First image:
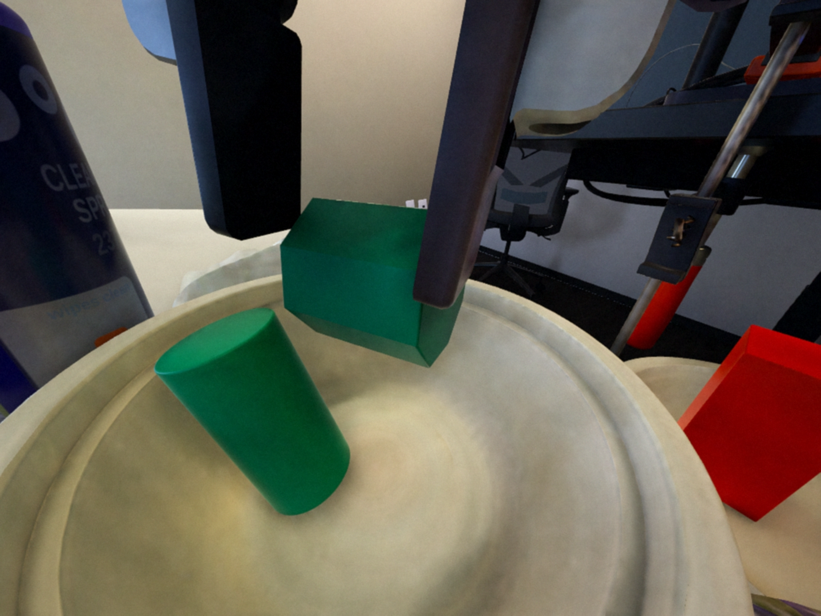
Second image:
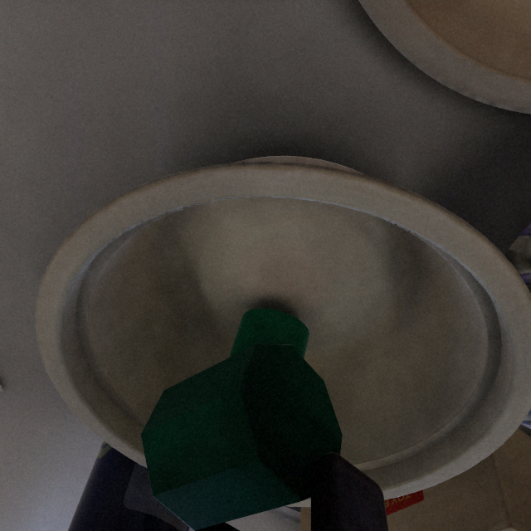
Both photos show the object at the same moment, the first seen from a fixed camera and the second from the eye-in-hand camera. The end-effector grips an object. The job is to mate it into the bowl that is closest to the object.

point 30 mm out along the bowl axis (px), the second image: (268, 475)
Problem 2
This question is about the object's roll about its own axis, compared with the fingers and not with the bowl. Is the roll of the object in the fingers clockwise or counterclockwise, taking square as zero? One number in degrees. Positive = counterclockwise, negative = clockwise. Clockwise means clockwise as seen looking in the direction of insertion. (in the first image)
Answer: -6.0
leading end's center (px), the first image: (381, 338)
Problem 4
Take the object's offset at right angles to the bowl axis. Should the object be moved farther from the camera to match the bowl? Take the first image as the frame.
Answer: No
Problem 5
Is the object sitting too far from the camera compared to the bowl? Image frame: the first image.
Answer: Yes
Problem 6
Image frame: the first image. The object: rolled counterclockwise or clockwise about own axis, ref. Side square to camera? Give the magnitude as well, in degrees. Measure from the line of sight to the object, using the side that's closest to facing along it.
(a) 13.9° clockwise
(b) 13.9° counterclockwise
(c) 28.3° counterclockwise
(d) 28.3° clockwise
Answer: d
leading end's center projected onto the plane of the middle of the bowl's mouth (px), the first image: (381, 346)
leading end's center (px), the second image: (259, 384)
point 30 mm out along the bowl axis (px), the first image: (372, 261)
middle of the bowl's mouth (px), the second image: (277, 386)
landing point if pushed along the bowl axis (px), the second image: (260, 376)
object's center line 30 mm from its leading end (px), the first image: (388, 238)
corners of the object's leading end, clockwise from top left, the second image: (197, 384), (288, 340), (327, 383), (235, 421)
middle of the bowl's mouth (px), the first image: (373, 359)
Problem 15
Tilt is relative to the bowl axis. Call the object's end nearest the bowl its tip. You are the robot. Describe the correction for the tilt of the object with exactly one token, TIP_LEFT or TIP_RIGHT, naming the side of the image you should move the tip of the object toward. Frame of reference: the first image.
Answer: TIP_RIGHT
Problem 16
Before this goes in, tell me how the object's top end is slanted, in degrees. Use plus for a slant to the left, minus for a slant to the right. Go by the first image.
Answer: -2.9°
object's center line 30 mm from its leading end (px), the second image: (233, 468)
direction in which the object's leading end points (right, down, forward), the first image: [-0.09, 0.93, 0.34]
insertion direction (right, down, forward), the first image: [-0.06, 0.88, 0.48]
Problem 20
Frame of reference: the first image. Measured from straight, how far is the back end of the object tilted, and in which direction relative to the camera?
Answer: 8.3°, away from the camera
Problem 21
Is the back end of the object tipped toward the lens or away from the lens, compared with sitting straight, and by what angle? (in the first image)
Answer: Away from the lens, 8.3°
